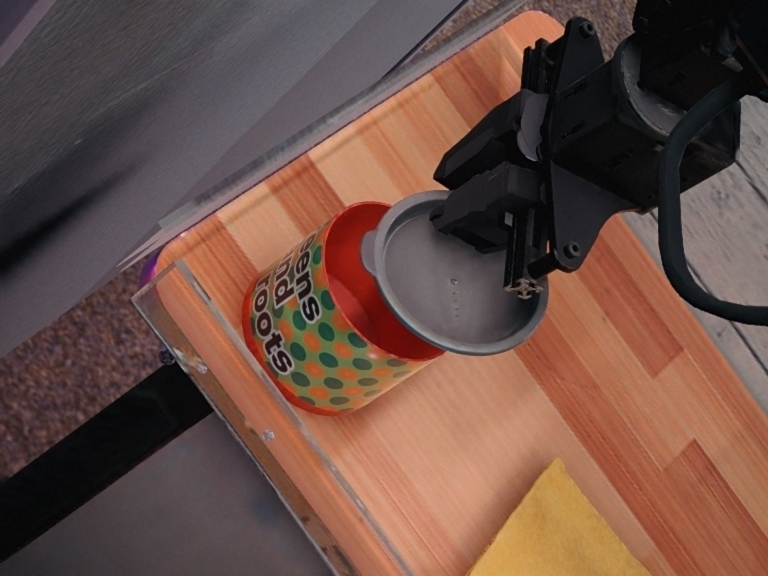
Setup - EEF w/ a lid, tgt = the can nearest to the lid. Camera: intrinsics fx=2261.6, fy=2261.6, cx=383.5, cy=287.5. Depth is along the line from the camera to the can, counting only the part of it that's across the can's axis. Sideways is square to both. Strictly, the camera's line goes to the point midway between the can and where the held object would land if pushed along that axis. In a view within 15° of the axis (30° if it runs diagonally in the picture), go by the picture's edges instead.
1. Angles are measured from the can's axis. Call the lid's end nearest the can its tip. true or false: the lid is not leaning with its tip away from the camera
false

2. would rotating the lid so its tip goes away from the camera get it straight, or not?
no

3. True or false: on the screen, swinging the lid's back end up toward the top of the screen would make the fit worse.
True

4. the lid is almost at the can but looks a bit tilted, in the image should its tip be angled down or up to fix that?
its tip should be angled up.
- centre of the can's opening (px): x=394, y=280
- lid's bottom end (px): x=454, y=279
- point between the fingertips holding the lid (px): x=459, y=211
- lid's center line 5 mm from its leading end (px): x=459, y=272
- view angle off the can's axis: 46°
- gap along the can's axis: 28.8 mm
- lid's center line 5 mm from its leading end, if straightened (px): x=463, y=273
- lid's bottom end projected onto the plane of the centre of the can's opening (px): x=405, y=312
